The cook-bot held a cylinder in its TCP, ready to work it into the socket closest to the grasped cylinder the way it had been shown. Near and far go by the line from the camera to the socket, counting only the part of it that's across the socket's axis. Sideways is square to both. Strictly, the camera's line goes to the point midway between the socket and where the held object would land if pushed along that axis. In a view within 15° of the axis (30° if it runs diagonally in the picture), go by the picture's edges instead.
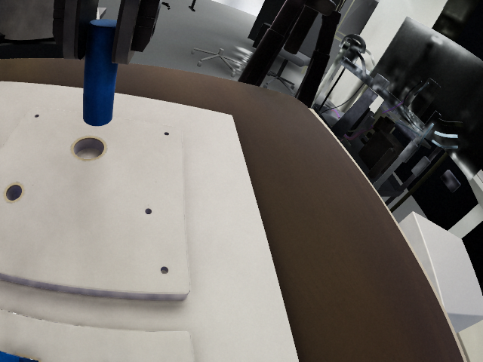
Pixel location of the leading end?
(97, 118)

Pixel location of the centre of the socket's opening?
(88, 147)

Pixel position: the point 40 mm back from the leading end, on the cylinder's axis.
(103, 42)

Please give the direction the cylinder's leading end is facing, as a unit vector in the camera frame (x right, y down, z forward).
[-0.36, 0.67, 0.65]

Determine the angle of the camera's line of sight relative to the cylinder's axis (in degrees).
56°

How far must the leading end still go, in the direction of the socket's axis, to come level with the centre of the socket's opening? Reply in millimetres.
20.2 mm

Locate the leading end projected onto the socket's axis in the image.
(88, 117)

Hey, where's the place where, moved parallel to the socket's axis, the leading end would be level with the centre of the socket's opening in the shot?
(97, 147)

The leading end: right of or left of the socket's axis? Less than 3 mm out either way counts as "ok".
right

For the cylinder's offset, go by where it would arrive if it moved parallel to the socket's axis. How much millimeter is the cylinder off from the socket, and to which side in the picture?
5.0 mm to the right

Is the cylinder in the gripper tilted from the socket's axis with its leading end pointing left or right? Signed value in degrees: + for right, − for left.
1
